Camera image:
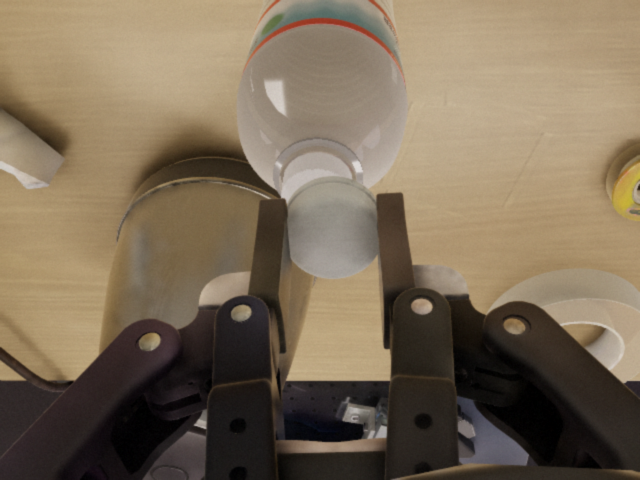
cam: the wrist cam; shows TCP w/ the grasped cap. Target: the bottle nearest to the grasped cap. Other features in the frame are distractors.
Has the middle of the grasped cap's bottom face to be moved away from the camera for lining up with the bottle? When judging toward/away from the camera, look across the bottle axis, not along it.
yes
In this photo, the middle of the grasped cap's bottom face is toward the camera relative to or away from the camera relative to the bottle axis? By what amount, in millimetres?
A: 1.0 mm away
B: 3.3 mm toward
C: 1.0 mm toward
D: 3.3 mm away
B
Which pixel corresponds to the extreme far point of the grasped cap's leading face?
(330, 259)
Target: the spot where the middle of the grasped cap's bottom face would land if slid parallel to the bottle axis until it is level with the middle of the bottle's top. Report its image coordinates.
(333, 190)
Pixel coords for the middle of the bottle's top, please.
(316, 198)
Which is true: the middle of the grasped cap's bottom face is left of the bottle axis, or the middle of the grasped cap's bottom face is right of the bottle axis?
right
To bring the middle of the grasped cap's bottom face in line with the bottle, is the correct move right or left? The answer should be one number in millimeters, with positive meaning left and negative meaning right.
5.0
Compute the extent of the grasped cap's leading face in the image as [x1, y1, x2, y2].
[284, 175, 381, 259]
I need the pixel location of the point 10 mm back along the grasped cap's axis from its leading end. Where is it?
(332, 237)
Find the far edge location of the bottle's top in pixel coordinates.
(315, 226)
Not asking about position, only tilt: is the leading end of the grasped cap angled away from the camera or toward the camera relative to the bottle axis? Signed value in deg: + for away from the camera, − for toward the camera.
9.1
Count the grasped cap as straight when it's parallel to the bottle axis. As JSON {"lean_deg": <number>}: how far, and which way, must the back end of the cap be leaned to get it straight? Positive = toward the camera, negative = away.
{"lean_deg": -9.1}
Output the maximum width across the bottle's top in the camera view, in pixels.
71 px
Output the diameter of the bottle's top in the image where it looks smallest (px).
56 px
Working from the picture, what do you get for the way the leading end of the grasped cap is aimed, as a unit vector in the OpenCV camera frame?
[0.02, -0.54, 0.84]
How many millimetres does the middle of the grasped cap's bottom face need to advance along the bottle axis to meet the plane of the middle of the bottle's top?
13.7 mm
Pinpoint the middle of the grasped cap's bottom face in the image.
(332, 219)
